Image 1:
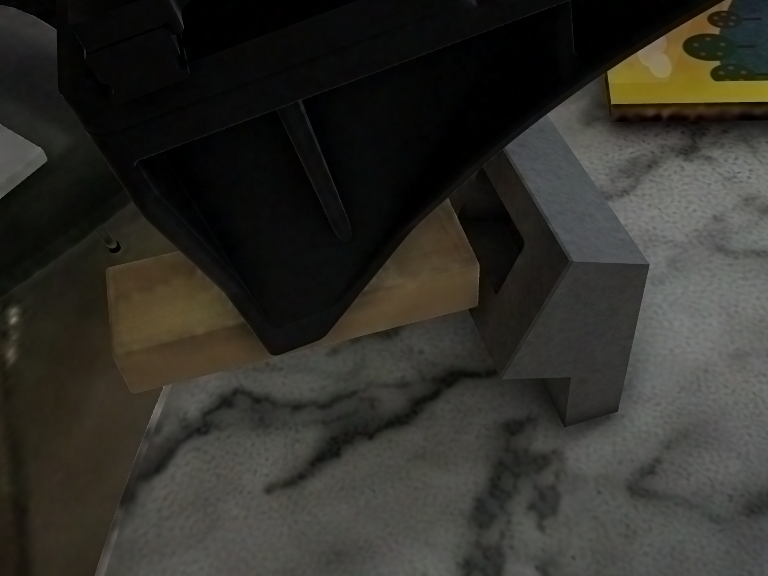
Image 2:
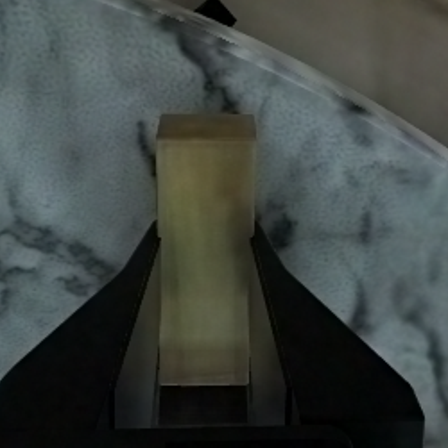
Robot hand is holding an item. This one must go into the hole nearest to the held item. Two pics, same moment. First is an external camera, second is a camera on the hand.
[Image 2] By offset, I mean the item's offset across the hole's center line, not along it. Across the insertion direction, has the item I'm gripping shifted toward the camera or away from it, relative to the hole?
It has shifted away from the camera.
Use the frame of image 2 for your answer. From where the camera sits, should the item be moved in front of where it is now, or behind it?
in front
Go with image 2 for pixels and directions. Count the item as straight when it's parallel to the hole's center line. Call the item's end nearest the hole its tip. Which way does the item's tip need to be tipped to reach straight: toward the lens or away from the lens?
Away from the lens, by 22°.
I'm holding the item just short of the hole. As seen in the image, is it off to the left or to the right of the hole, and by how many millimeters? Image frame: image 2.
To the right, 0.7 mm
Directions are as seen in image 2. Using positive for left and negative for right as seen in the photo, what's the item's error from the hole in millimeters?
-0.7 mm
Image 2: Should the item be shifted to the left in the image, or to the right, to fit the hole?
It should be shifted to the left.
